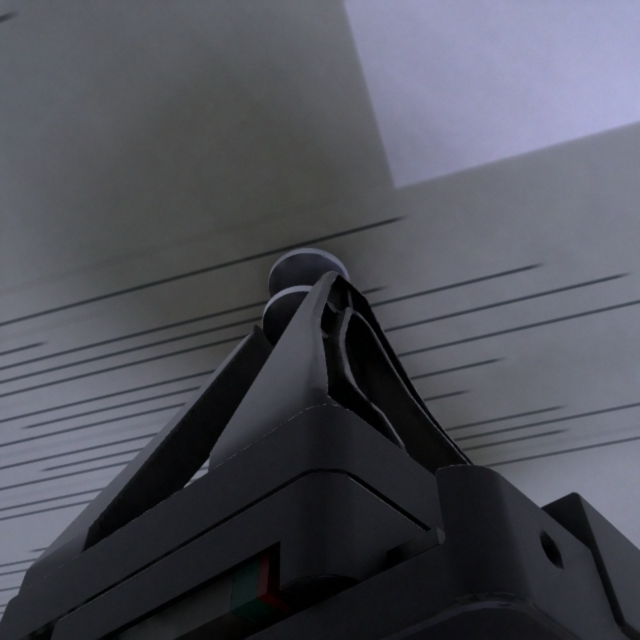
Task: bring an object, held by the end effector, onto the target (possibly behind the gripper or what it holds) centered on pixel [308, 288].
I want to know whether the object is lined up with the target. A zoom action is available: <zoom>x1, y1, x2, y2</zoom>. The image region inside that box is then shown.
<zoom>230, 200, 410, 380</zoom>
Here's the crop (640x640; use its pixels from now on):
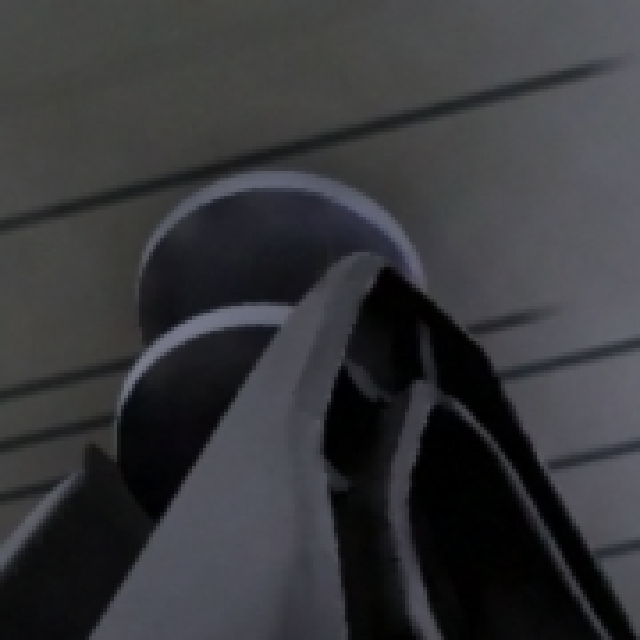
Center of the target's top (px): (279, 313)
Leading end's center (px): (268, 421)
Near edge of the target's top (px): (291, 185)
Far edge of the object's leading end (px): (258, 537)
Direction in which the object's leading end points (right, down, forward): [0.03, -0.59, 0.81]
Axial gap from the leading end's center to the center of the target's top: 8 mm
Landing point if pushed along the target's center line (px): (274, 352)

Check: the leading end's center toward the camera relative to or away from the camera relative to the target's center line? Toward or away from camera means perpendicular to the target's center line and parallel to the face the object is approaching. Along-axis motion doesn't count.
Away

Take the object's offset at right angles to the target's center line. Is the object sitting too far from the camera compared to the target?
Yes
